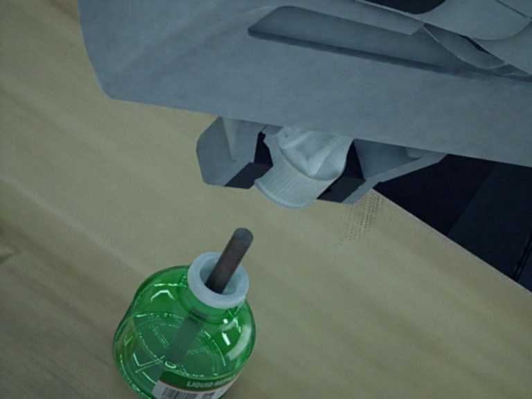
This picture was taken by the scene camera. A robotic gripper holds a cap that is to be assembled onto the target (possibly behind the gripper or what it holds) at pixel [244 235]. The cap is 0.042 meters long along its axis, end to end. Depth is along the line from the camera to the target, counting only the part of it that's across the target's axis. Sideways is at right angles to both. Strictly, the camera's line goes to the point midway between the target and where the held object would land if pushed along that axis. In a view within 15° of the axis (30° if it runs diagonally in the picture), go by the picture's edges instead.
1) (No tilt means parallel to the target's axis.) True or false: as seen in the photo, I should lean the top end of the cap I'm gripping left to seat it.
True

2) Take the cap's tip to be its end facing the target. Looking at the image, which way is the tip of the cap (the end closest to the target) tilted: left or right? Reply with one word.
left

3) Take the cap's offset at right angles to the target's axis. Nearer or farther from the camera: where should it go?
farther

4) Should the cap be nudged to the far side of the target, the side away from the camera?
Yes
